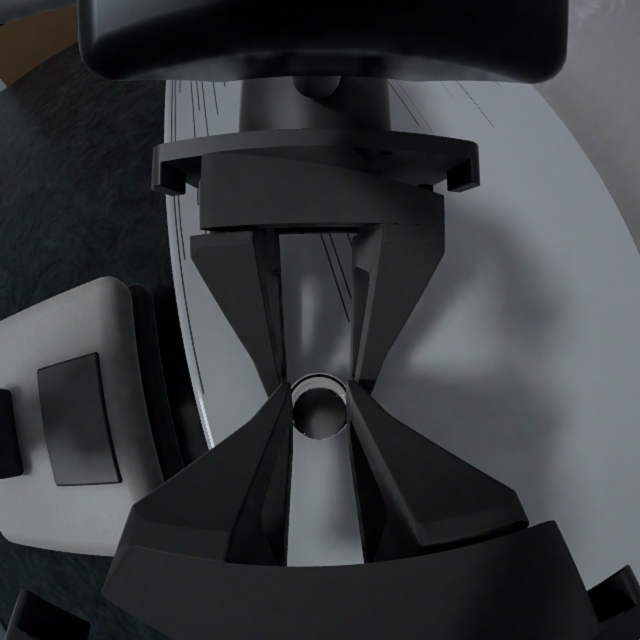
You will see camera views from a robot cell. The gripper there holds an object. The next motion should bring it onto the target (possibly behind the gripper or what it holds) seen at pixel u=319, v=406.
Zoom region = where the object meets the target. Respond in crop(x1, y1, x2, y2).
crop(270, 350, 380, 460)
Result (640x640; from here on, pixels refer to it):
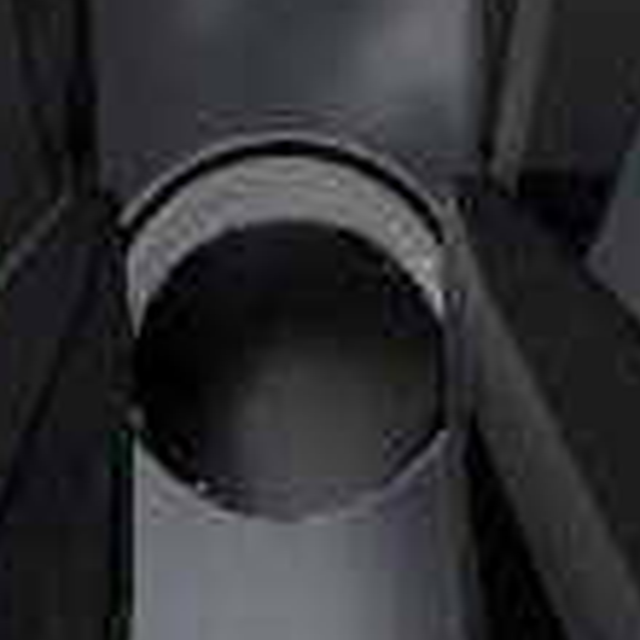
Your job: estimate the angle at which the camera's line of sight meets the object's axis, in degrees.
8°
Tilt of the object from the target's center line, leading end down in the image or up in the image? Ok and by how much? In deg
Hard to tell from this view: probably between 4° down and 35° down. I'd look again from closer, or from another side.
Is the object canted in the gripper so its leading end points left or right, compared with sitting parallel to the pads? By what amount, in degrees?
Can't tell exactly from this view: somewhere between 7° left and 21° right. I'd look again from closer, or from another side.
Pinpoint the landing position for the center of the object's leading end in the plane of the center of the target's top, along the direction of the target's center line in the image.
(286, 362)
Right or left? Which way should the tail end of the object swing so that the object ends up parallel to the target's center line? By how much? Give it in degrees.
Unclear from this view: probably between 18° left and 13° right. A closer look or another angle would help.
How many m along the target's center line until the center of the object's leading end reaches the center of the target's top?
Hard to tell from nearly end-on: roughly 0.0100 to 0.0240 m. A side view would settle it.
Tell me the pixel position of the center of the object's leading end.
(288, 373)
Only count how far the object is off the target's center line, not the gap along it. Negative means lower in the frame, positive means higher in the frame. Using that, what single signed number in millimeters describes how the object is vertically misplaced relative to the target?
-2.3 mm
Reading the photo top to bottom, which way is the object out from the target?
Toward the bottom
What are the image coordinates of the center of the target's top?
(286, 330)
